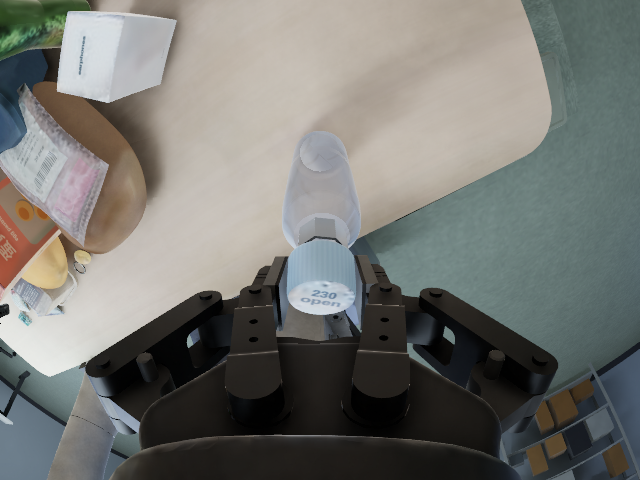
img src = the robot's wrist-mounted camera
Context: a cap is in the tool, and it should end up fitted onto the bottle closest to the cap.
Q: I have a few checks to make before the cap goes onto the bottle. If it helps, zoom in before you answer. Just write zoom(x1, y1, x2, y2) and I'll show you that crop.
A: zoom(250, 190, 370, 310)
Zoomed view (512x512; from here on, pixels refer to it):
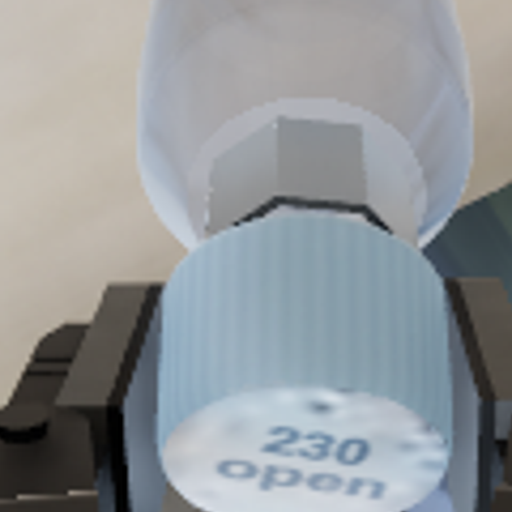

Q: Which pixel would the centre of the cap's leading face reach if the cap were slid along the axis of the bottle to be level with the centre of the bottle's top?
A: (304, 272)

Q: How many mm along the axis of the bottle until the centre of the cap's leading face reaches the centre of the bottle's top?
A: 7 mm

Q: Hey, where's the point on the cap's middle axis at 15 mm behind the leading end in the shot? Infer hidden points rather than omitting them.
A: (304, 410)

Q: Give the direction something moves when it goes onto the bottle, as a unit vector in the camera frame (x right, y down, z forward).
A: [-0.01, -0.57, 0.82]

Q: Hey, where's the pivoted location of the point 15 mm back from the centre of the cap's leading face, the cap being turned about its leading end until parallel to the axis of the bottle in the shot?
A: (306, 390)

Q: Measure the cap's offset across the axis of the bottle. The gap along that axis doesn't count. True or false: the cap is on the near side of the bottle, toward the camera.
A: True

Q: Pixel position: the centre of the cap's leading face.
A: (304, 305)

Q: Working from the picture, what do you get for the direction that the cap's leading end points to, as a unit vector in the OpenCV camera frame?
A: [0.00, -0.75, 0.67]

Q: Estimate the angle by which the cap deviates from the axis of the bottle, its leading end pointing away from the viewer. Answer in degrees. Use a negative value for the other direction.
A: -13

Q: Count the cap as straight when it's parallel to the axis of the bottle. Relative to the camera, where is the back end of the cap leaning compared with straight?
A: Away from the camera

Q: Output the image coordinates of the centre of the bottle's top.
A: (308, 288)

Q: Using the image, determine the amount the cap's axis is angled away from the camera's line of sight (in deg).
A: 52

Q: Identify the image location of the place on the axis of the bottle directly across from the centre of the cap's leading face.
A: (308, 321)
